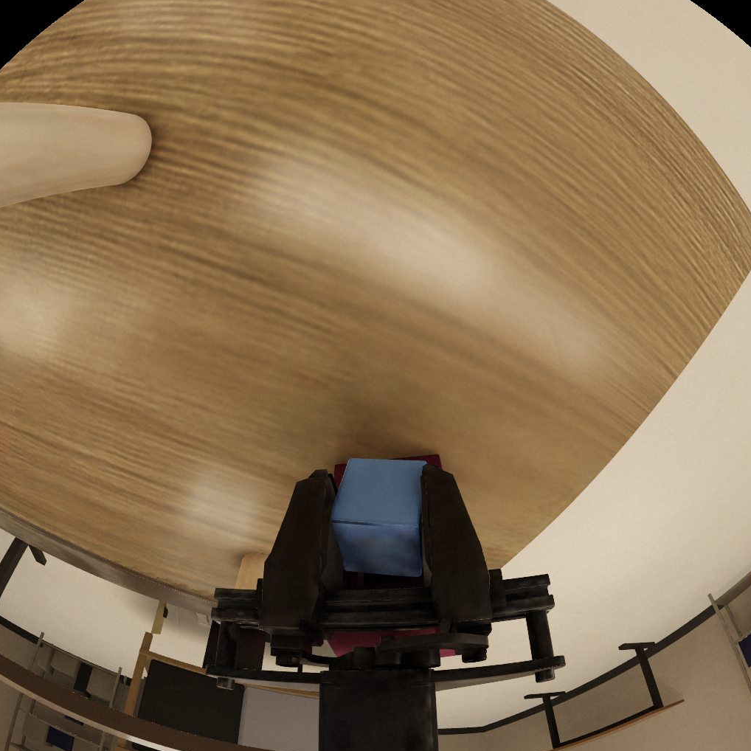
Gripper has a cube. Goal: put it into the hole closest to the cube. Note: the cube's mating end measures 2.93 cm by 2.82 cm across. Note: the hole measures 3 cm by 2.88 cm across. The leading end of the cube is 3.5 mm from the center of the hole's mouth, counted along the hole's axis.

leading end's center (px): (388, 543)
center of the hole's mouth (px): (395, 549)
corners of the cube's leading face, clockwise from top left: (360, 512), (428, 515), (421, 578), (343, 572)
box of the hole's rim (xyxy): [358, 516, 438, 585]
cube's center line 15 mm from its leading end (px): (383, 517)
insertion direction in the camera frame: [0.09, 0.77, 0.63]
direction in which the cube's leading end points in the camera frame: [0.10, 0.76, 0.64]
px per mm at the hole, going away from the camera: 2.1
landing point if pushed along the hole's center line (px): (389, 548)
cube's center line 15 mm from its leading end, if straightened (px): (384, 517)
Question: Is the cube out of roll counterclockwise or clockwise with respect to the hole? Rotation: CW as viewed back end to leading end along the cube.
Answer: clockwise
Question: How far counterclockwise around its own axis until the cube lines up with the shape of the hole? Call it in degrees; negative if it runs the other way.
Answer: 12
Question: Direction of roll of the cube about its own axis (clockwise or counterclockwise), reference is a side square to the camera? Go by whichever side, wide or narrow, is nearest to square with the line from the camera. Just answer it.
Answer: clockwise
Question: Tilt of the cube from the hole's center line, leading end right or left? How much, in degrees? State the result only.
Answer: 1° right
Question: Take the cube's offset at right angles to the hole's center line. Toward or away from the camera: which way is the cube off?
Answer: Away from the camera
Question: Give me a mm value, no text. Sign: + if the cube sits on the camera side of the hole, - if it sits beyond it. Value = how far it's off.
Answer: -1.0
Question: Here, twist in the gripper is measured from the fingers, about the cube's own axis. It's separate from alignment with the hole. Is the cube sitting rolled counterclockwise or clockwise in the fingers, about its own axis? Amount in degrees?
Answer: 10° clockwise
